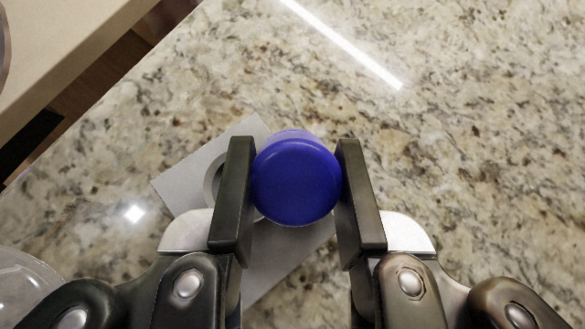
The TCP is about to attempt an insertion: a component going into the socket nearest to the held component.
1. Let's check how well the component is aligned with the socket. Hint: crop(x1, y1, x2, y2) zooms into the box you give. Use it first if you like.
crop(160, 19, 470, 329)
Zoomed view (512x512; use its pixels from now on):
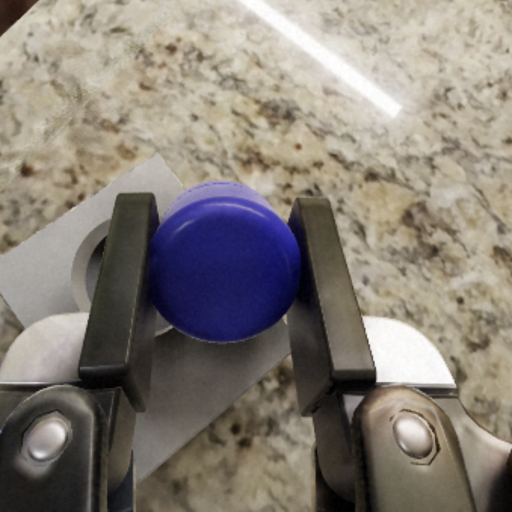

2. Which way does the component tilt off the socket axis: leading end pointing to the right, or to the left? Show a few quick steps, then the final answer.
Leading end at [220, 241]
20 mm back along its center line: [224, 276]
If it were straight, that would be at [231, 226]
The difference has a component of 5.7 px to the left
At about 5.26 px/mm, that's 5.7 / 5.26 = 1.1 mm
Its rear end leans asin(1.1 / 20) = 3° that way, so its leading end points to the right
Answer: Right

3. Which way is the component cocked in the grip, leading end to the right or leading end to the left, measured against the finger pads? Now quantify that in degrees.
0°

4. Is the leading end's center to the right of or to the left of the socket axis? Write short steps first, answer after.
Leading end at [220, 241], socket at [137, 274]
Gap along the axis ≈ 8.3 mm
Pushed straight in, it lands at [216, 246]
Its miss has a component of 79.2 px to the right
Scale that way ≈ 3.84 px/mm
Offset = 79.2 / 3.84 = 20.6 mm
Answer: Right

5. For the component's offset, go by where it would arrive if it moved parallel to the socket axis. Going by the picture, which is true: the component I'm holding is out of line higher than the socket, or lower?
higher

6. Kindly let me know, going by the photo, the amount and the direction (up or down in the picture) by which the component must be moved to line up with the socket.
Down, 7.6 mm

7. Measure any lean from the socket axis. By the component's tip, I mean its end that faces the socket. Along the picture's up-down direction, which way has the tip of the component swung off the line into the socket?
Upward

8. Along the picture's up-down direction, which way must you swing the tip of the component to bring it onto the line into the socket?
Downward

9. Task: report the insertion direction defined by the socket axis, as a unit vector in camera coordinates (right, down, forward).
[-0.10, 0.15, 0.98]

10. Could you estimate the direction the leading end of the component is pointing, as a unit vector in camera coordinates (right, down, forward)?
[-0.04, -0.32, 0.95]
